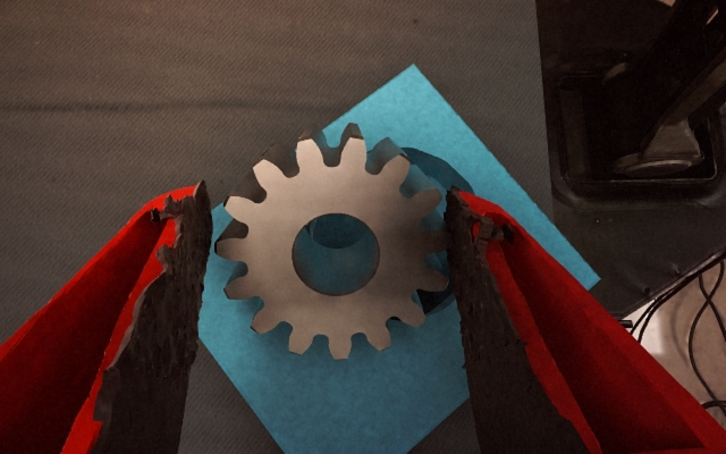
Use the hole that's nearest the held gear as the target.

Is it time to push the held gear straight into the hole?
No. Tilt the held gear's top 28° up in the image, pivoting on its lower end. Move the held gear 15.6 mm right and 0.9 mm down in the image. Then push it straight in.
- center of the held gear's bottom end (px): (336, 216)
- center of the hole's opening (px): (398, 230)
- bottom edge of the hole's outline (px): (400, 321)
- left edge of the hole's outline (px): (309, 229)
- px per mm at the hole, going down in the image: 3.9
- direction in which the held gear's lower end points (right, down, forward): [-0.05, -0.29, 0.96]
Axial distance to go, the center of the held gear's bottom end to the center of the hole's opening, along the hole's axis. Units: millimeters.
Hard to tell when looking along the axis: about 1 to 15 mm. A side view would help.
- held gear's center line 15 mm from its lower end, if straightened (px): (337, 200)
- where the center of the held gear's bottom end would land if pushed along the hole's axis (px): (336, 226)
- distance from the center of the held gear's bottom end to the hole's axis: 15.6 mm
